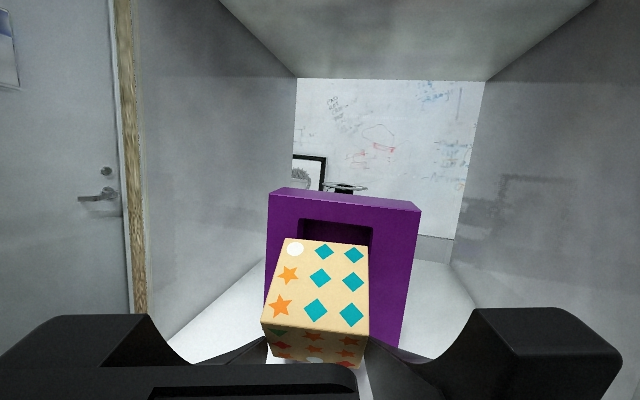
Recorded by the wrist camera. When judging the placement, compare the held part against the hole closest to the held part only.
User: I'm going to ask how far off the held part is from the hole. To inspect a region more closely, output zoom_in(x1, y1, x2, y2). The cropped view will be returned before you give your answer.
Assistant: zoom_in(210, 160, 440, 390)
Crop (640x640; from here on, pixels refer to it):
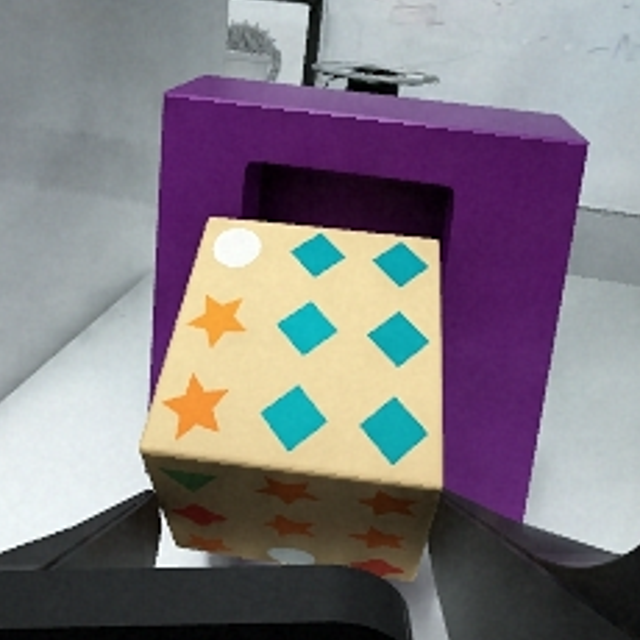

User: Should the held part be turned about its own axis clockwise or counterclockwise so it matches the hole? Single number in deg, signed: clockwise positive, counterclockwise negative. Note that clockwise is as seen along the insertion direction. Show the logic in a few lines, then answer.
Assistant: Across its leading end, its midline runs from (218, 279) to (426, 302)
Matched to the hole, that would run from (218, 279) to (426, 303)
So it's rolled about 1° counterclockwise
Answer: 1

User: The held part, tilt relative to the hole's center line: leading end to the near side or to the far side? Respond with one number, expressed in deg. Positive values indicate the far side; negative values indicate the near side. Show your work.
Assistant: Leading end at (321, 290)
50 mm back along its center line: (295, 485)
If it were straight, that would be at (287, 398)
The difference has a component of 101.3 px to the far side
At about 4.16 px/mm, that's 101.3 / 4.16 = 24.4 mm
Its rear end leans asin(24.4 / 50) = 29° that way, so its leading end points to the near side
Answer: -29

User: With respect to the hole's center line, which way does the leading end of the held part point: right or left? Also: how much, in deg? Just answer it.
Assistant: 8° left

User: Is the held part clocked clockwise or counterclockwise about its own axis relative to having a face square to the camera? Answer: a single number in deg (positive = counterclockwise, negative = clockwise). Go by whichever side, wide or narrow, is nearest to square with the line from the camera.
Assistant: 4

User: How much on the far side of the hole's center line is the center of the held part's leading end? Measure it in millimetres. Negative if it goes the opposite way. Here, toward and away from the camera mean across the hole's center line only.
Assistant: -0.3

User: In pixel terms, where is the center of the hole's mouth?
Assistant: (338, 272)

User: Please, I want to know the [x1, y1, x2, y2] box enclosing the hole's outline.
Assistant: [231, 159, 457, 383]

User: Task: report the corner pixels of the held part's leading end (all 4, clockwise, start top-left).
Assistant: (209, 212), (439, 235), (415, 357), (226, 335)

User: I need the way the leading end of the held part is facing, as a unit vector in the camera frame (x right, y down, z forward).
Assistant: [0.13, -0.65, 0.75]

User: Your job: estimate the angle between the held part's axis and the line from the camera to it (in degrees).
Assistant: 56

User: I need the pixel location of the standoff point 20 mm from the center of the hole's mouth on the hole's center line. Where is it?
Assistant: (329, 303)

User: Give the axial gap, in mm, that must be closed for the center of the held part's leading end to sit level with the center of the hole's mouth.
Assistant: 15.3 mm

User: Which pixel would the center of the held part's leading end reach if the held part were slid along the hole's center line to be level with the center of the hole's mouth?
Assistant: (328, 268)

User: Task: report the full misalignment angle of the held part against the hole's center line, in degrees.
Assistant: 30
